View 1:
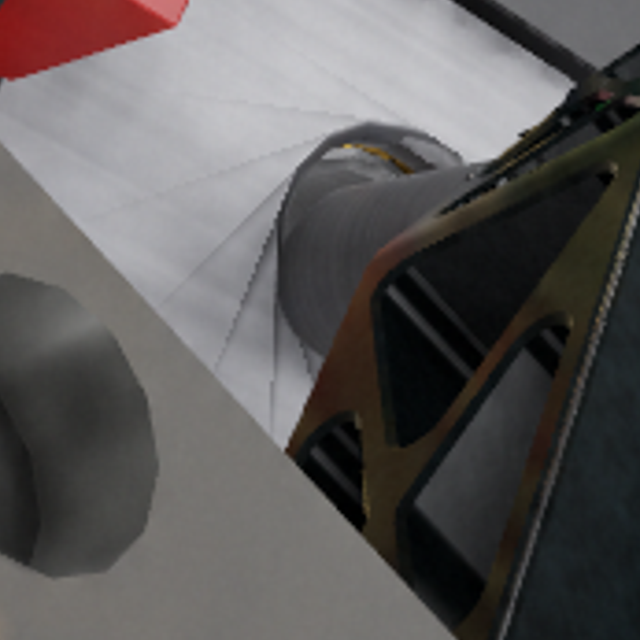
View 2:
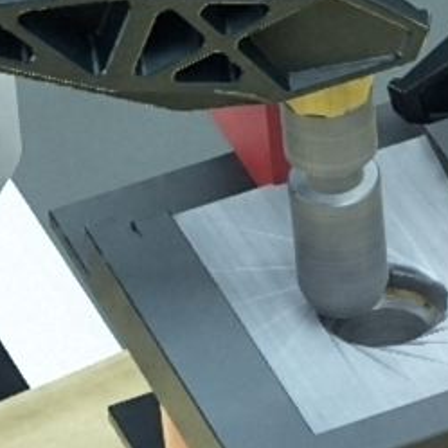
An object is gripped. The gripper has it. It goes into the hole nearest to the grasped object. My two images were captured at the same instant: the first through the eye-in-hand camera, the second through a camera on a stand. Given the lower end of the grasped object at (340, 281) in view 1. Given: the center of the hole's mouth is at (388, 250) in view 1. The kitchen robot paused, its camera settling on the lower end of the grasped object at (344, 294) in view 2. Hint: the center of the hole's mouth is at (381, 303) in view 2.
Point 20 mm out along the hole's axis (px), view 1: (569, 221)
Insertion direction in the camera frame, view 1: [-0.56, 0.23, 0.80]
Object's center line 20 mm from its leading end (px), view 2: (333, 176)
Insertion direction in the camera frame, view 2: [0.08, 0.77, 0.63]
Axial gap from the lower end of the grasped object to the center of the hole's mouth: 0.1 cm
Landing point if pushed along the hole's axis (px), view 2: (345, 299)
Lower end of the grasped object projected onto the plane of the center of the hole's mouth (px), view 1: (333, 282)
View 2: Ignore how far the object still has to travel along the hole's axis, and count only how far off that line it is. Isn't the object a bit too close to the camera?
No
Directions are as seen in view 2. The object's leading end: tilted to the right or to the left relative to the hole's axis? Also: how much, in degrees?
0°
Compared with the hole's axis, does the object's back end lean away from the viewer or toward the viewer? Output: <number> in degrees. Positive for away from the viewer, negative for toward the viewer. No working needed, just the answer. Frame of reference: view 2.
-1
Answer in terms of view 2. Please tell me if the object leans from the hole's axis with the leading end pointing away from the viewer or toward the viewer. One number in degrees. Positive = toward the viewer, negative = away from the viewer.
-1
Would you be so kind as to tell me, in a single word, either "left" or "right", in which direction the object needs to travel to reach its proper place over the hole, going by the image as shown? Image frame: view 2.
right
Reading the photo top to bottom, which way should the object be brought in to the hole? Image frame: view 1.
Toward the top
